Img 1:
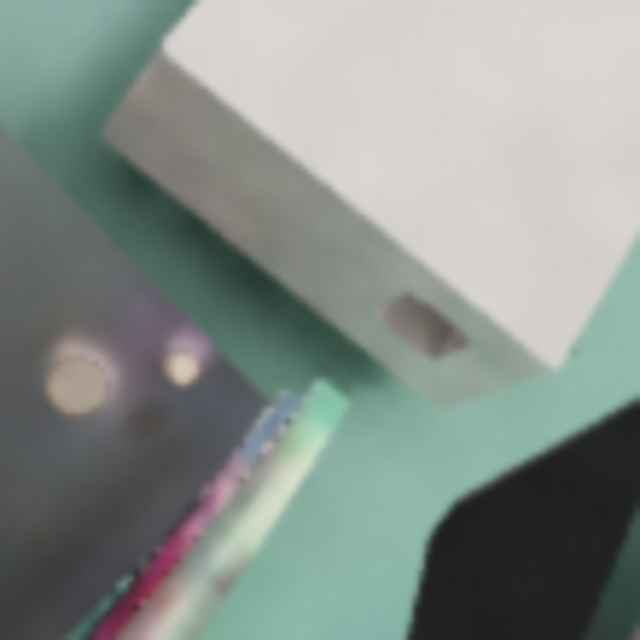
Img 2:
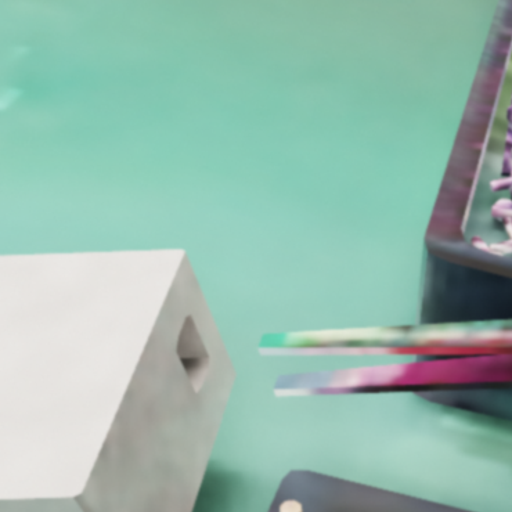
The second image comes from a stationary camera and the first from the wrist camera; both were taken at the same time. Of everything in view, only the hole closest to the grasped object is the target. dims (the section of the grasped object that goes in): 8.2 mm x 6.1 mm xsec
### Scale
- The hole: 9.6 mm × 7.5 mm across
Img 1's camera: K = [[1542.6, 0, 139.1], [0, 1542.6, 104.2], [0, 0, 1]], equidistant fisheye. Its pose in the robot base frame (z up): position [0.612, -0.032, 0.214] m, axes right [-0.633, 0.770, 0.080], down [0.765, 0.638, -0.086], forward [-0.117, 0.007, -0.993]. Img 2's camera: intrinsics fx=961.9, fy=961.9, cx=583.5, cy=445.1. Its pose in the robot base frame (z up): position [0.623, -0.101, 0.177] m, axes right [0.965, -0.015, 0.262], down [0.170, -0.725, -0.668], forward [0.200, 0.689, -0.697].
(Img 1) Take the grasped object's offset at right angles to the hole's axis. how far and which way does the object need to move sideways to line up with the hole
4.4 mm right
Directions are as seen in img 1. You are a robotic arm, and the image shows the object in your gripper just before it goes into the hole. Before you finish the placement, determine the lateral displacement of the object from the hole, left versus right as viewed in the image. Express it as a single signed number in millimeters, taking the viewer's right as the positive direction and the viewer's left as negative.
-4.4 mm
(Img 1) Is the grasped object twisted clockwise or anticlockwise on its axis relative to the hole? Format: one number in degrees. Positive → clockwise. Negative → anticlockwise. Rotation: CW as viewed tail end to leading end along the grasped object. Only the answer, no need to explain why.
+6
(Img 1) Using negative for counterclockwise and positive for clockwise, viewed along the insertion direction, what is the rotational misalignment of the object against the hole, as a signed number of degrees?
+6°
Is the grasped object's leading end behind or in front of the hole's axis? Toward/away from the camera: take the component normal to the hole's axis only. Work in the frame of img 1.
In front
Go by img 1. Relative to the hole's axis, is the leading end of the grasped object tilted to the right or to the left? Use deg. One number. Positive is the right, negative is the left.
-1
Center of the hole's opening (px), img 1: (422, 327)
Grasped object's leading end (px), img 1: (316, 395)
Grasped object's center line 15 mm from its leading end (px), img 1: (219, 533)
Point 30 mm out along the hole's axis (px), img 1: (237, 595)
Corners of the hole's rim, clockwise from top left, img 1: (370, 313), (411, 290), (476, 342), (431, 361)
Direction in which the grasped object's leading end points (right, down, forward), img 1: [0.57, -0.70, 0.42]
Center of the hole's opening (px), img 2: (193, 354)
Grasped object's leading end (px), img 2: (268, 365)
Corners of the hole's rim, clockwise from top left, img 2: (188, 310), (211, 361), (198, 397), (174, 346)
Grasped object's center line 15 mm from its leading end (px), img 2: (379, 359)
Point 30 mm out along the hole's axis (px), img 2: (407, 346)
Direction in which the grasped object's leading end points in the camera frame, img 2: [-1.00, 0.05, 0.03]
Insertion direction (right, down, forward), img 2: [-1.00, 0.03, 0.01]
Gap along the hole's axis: 12.1 mm
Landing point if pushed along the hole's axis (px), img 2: (179, 368)
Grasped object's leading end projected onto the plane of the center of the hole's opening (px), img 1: (389, 289)
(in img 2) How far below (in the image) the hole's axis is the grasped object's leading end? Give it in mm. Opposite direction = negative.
+1.9
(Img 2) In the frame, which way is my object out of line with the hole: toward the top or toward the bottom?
bottom
